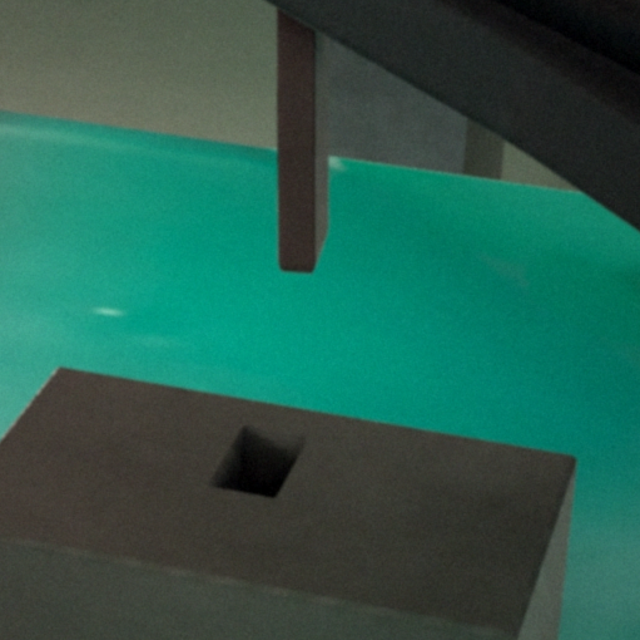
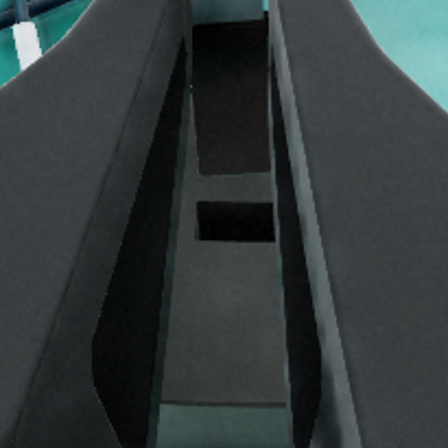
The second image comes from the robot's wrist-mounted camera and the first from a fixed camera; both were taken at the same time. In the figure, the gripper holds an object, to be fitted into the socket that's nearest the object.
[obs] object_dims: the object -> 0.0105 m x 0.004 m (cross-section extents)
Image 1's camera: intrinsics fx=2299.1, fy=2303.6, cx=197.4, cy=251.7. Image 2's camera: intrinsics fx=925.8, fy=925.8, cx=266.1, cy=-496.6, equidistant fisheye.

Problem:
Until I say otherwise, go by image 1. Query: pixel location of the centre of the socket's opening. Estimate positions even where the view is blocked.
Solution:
[259, 460]
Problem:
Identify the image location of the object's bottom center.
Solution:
[303, 258]
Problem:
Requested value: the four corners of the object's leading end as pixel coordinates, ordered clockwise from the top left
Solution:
[293, 236], [328, 239], [314, 280], [277, 277]
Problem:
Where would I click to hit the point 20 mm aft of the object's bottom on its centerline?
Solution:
[303, 83]
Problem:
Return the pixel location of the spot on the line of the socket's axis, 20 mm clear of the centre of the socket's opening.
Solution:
[265, 301]
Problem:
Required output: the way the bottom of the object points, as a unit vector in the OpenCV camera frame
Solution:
[0.02, 0.91, 0.42]
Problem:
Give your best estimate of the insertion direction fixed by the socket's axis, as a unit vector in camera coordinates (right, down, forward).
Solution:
[-0.02, 0.90, 0.43]
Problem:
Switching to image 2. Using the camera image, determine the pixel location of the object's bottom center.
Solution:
[236, 167]
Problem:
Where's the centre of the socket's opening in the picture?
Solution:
[240, 221]
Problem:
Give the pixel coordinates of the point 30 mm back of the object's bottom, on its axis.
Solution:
[231, 36]
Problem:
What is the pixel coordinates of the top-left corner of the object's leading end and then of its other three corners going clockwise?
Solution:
[198, 158], [271, 153], [275, 175], [199, 180]
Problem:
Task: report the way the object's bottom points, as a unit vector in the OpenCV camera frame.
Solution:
[0.00, 0.96, 0.28]
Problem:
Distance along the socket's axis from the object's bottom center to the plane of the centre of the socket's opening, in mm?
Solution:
26.1 mm
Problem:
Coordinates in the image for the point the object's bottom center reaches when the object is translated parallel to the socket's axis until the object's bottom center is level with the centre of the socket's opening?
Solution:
[238, 242]
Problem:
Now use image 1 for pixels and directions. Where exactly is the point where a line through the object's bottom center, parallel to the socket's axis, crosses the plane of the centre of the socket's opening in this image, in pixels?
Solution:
[293, 467]
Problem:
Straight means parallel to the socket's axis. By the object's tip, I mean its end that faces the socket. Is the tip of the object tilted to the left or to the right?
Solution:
The tip is tilted to the right.
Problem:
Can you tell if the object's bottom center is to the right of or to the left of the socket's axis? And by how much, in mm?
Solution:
Right, 3.9 mm
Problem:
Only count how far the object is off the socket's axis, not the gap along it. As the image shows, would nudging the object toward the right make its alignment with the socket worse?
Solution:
Yes
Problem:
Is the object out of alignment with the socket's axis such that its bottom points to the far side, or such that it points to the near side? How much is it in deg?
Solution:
0 deg
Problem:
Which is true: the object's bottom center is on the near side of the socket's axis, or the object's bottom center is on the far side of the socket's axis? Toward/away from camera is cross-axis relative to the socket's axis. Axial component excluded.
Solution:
Near side
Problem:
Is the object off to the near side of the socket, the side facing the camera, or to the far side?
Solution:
near
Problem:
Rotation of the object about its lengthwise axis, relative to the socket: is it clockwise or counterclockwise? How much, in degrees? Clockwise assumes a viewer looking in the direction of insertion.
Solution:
Counterclockwise, 6 deg
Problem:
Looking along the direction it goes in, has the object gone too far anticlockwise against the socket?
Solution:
Yes
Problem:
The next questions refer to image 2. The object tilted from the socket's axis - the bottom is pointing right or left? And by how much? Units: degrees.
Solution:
0 deg
